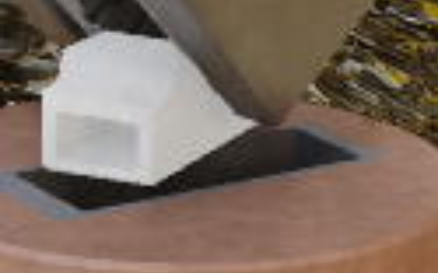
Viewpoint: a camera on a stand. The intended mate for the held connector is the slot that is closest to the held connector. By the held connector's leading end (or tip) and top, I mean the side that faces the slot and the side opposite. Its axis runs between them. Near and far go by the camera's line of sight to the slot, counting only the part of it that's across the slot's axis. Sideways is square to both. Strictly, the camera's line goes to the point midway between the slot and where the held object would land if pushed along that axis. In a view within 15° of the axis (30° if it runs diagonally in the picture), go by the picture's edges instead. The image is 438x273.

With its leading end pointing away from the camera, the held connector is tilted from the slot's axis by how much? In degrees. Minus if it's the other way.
0

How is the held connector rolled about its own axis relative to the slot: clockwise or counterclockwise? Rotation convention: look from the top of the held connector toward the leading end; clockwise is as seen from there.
counterclockwise

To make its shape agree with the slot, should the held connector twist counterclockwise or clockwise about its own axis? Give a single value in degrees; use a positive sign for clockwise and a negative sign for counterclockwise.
30

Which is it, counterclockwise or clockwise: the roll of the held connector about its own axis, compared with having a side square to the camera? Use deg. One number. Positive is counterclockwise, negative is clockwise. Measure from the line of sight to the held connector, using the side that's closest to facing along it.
-27

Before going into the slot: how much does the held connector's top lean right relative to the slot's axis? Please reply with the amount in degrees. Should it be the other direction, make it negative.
-1

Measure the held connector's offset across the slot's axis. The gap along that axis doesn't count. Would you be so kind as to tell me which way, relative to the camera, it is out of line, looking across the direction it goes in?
Away from the camera
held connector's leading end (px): [177, 135]
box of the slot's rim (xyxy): [11, 127, 363, 212]
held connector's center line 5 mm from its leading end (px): [178, 85]
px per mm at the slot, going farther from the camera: 3.7
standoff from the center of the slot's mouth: 0.6 mm
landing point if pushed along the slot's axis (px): [177, 140]
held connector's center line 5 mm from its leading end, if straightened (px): [179, 85]
